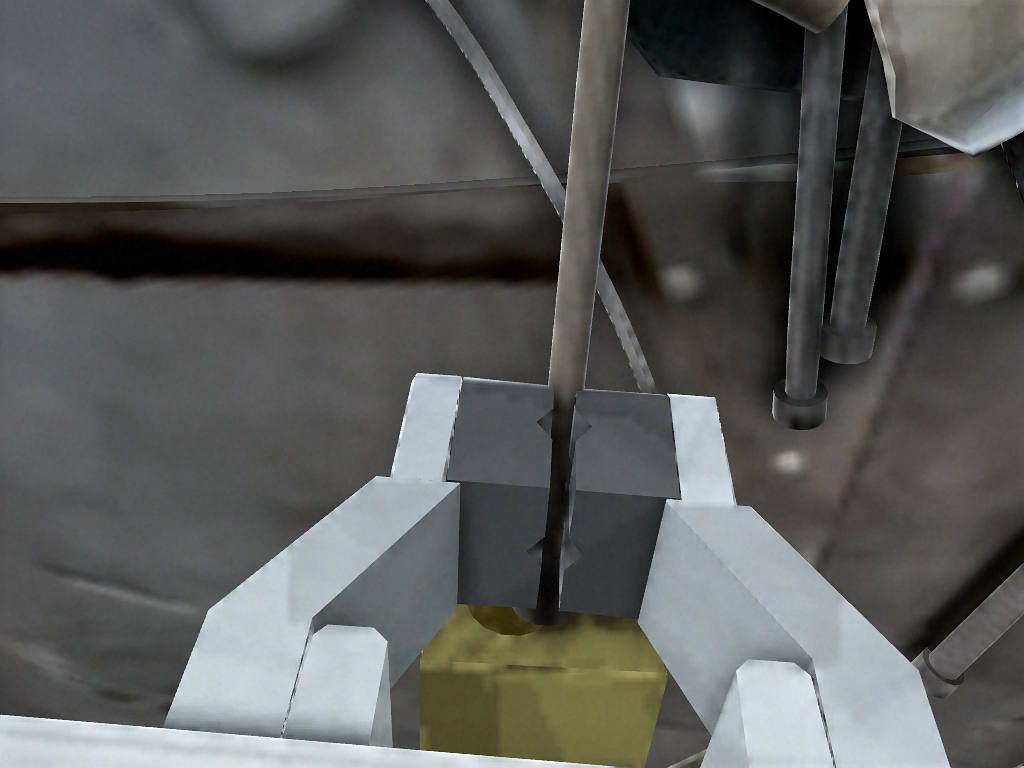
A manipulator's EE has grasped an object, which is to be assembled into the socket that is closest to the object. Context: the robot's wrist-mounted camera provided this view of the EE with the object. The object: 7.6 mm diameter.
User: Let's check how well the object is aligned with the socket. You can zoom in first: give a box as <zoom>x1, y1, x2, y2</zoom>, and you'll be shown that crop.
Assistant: <zoom>390, 370, 770, 750</zoom>
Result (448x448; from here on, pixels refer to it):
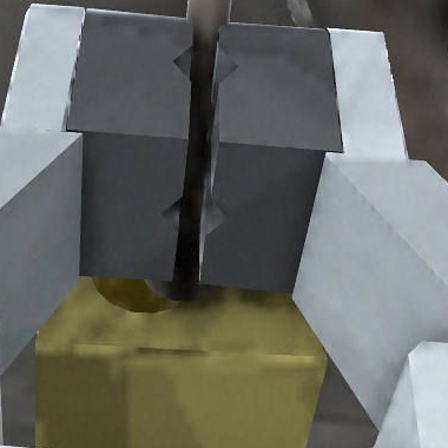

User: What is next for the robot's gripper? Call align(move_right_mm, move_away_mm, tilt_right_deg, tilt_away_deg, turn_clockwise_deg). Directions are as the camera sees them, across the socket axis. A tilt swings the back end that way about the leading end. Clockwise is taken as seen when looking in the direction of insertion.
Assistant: align(-3.8, 3.3, 0, -8, 0)

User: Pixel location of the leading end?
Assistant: (180, 274)

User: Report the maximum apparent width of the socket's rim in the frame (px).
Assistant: 108

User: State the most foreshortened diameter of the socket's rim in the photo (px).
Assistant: 83

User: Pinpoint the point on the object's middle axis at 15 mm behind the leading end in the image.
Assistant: (193, 151)

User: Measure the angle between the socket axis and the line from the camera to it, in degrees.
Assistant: 41

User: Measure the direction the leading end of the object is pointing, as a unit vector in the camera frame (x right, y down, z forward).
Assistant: [-0.07, 0.88, 0.47]

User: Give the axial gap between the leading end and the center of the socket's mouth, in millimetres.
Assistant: 3.6

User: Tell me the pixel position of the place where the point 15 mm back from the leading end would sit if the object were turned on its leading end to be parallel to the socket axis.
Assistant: (193, 167)

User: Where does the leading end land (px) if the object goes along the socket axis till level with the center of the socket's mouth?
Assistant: (177, 298)

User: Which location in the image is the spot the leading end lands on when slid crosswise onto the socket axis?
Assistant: (146, 246)

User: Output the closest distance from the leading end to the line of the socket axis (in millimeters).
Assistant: 5.0
